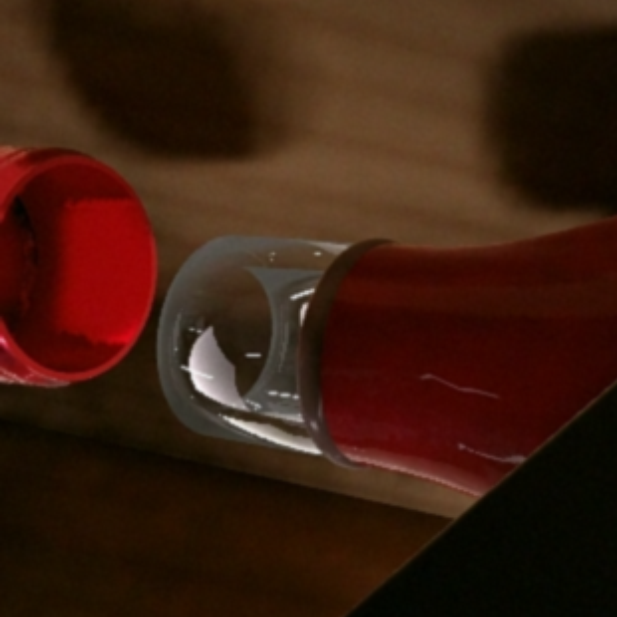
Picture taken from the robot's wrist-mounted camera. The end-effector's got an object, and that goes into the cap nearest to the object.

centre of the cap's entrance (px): [78, 269]
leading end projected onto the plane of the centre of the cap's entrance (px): [112, 327]
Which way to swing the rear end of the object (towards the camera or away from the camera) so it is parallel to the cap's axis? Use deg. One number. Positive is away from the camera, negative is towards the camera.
1
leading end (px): [228, 335]
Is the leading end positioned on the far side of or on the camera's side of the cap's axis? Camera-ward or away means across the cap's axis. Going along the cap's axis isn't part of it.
far side
